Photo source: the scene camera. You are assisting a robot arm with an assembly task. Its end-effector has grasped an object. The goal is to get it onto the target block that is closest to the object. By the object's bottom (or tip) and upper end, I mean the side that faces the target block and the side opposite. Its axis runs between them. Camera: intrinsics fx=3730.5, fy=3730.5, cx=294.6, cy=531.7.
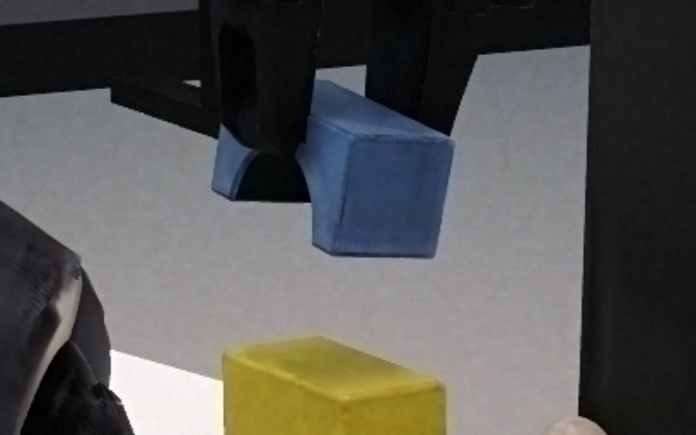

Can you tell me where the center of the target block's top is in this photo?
[331, 364]

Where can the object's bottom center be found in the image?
[320, 225]

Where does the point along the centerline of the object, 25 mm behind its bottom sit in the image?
[337, 123]

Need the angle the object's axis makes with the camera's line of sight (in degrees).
78 degrees

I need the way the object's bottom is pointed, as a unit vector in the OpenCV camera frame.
[-0.16, 0.94, 0.30]

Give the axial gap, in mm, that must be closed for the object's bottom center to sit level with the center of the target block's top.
32.7 mm

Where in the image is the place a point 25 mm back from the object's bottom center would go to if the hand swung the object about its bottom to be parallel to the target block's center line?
[319, 122]

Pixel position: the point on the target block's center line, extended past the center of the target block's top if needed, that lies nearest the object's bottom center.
[330, 230]

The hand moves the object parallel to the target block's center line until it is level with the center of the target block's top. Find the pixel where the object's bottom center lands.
[322, 357]

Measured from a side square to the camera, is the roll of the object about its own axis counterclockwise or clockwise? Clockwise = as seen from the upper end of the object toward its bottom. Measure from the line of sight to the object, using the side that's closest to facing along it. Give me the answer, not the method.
counterclockwise

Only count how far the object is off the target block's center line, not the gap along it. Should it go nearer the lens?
Yes

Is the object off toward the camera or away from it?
away

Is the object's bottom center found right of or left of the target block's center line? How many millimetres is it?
left, 2.3 mm

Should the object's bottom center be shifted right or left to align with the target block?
right

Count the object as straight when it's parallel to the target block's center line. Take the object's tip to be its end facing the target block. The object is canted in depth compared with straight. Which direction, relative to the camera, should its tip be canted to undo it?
Toward the camera

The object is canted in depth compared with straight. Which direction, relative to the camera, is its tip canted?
Away from the camera

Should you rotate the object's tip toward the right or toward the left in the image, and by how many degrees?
Toward the right, 10°
